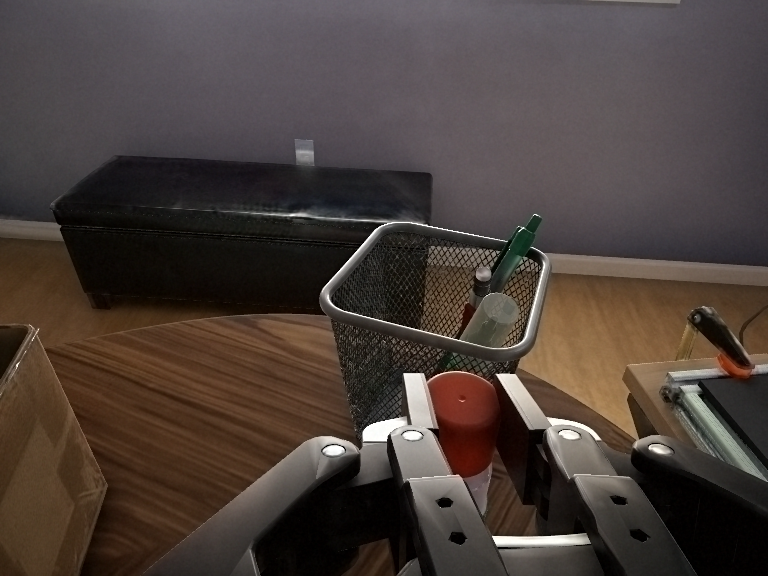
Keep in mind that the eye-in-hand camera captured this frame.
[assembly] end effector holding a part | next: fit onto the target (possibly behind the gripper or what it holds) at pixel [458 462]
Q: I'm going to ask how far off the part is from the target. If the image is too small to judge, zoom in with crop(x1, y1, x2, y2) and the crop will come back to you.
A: crop(330, 330, 500, 500)
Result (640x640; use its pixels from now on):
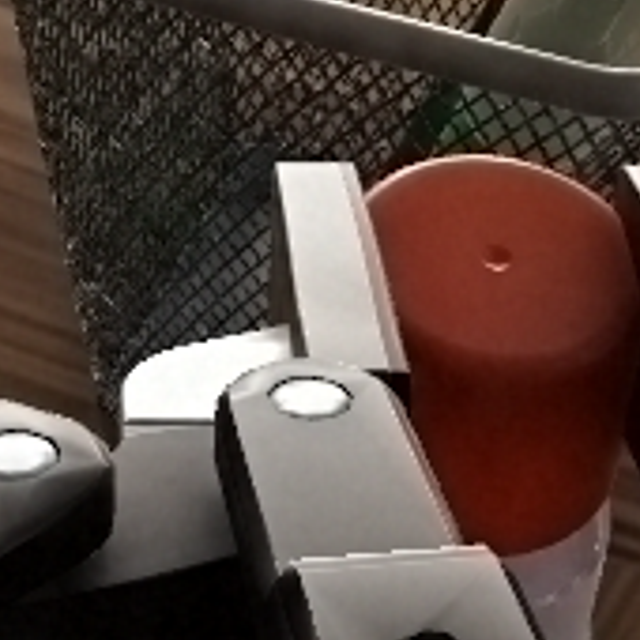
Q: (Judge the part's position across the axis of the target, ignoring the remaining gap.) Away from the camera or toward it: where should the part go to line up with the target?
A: Away from it
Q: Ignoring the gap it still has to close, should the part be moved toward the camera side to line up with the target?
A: No
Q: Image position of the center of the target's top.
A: (484, 500)
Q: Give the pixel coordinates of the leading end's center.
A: (467, 430)
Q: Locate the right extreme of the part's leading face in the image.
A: (617, 465)
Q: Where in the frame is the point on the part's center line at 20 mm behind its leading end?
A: (494, 270)
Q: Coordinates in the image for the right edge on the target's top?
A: (612, 530)
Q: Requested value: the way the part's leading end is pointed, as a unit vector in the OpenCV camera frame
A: [-0.04, 0.82, 0.56]
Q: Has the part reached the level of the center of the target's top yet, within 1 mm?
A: no
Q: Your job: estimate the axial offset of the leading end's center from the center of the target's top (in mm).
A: 12.9 mm
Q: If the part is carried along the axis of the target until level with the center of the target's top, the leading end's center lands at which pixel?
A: (451, 523)
